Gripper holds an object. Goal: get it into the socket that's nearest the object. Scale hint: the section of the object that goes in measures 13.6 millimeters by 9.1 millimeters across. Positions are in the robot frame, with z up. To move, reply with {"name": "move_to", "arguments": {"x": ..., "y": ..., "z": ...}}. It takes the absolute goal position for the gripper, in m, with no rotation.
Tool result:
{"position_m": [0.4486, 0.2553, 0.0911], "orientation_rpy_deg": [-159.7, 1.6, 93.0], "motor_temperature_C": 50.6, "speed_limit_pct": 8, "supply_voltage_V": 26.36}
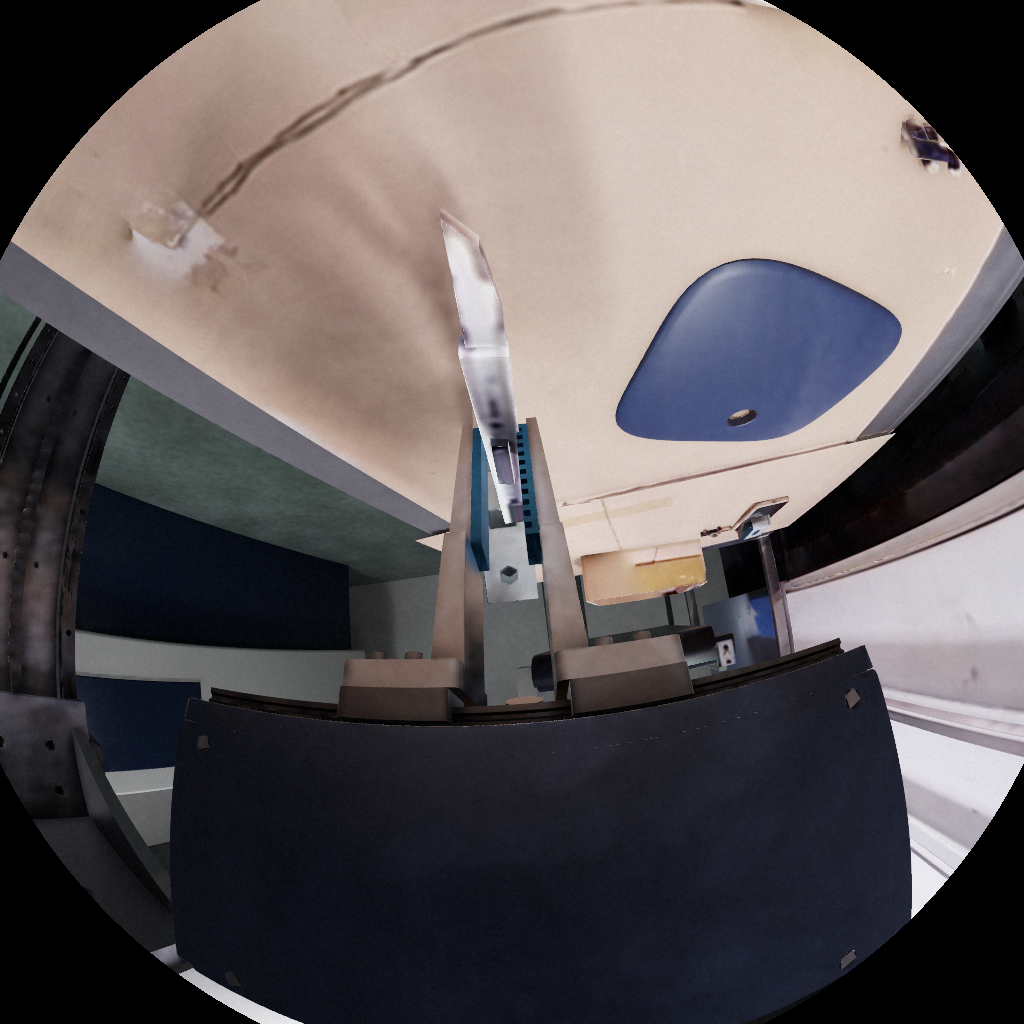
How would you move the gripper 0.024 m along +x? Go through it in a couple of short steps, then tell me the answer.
Now at [0.4486, 0.2553, 0.0911]
Move by [0.0240, 0.0000, 0.0000]
x: 0.4486 + 0.0240 = 0.4726
y: 0.2553 + 0.0000 = 0.2553
z: 0.0911 + 0.0000 = 0.0911
Answer: {"name": "move_to", "arguments": {"x": 0.4726, "y": 0.2553, "z": 0.0911}}
